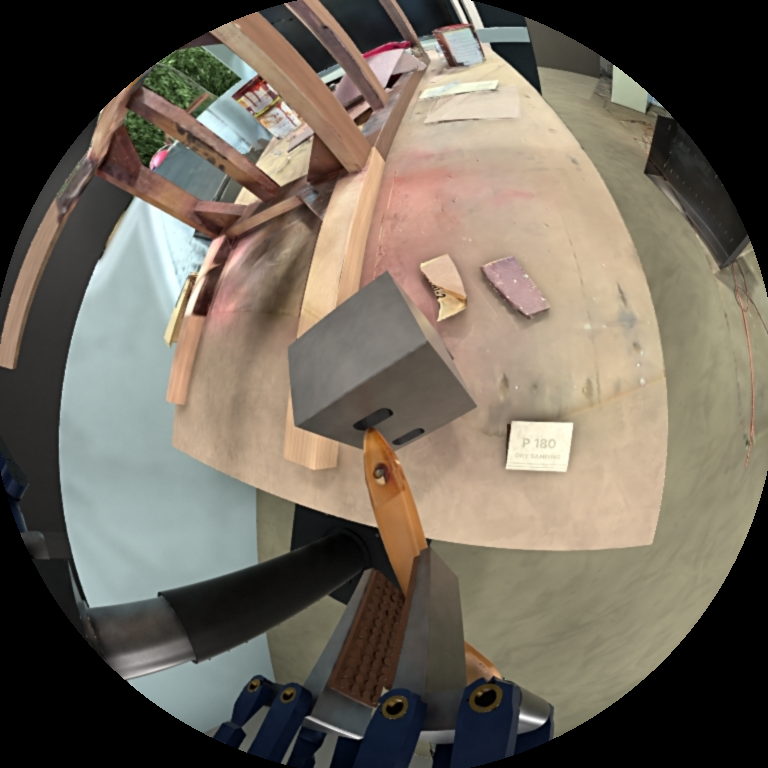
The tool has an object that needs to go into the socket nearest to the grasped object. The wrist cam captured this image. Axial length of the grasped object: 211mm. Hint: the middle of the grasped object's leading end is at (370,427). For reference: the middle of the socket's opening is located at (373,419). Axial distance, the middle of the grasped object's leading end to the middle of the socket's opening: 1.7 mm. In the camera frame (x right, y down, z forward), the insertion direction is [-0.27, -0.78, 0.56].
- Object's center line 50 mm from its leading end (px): (393,507)
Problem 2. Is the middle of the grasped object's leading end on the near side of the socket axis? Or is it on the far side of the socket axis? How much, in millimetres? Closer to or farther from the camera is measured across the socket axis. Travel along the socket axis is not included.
Far side, 5.1 mm
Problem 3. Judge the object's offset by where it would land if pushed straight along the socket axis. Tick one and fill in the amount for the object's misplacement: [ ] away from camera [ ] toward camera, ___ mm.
Away from camera, 5.1 mm
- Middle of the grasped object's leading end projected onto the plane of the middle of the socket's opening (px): (369,425)
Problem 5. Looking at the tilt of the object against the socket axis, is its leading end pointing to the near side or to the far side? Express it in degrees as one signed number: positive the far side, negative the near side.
+13
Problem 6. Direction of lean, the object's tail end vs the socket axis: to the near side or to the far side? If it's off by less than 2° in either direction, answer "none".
Near side
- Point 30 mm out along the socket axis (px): (388,469)
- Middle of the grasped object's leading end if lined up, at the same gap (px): (373,422)
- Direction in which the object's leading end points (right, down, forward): [-0.25, -0.63, 0.73]
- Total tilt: 13°
